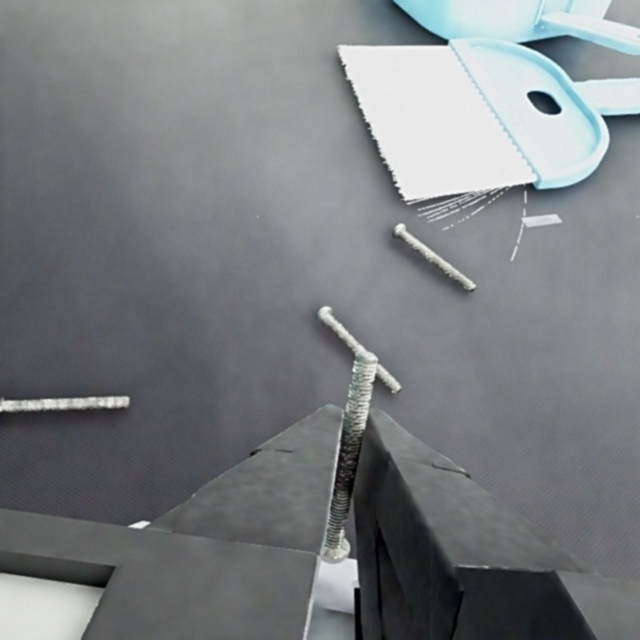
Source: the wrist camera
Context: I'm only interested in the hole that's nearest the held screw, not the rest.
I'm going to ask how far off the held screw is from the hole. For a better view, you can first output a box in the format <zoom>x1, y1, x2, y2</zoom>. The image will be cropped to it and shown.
<zoom>170, 380, 420, 630</zoom>
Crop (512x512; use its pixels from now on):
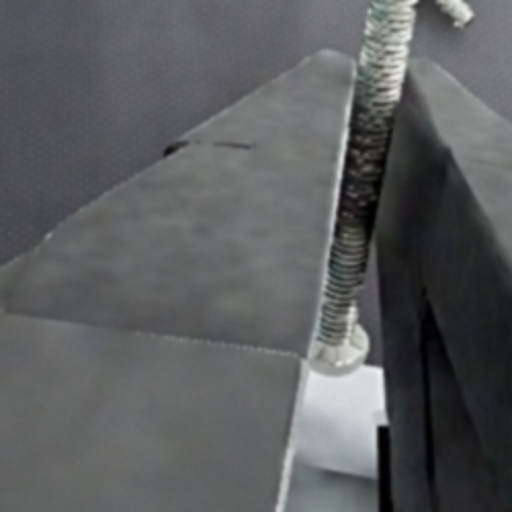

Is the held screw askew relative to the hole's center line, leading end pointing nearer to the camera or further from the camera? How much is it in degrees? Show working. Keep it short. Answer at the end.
If it were straight, the held screw would be seen about 76° from end-on
It's seen about 50° from end-on
Its rear end leans 76 - 50 = 26° nearer to the camera, so its leading end points further from the camera
So: further, 26°

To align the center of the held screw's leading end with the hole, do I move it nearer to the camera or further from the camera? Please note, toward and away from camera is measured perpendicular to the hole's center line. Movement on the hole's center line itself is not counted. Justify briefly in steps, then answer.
Leading end at (327, 359), hole at (412, 423)
Gap along the axis ≈ 5.3 mm
Pushed straight in, it lands at (321, 417)
Its miss has a component of 8.0 px nearer to the camera
Scale that way ≈ 3.2 px/mm
Offset = 8.0 / 3.2 = 2.5 mm
So: further

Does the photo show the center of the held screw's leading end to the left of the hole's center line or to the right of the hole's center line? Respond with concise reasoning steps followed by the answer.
Leading end at (327, 359), hole at (412, 423)
Gap along the axis ≈ 5.3 mm
Pushed straight in, it lands at (321, 417)
Its miss has a component of 91.4 px to the left
Scale that way ≈ 10.63 px/mm
Offset = 91.4 / 10.63 = 8.6 mm
So: left

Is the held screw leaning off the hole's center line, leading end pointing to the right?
no

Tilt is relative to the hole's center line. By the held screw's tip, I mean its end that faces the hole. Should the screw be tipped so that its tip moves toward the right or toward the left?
Its tip should move toward the right.

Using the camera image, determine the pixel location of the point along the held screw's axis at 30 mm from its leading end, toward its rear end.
(379, 80)

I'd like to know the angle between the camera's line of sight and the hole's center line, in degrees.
74°

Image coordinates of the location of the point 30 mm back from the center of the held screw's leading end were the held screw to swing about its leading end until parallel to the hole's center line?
(363, 41)
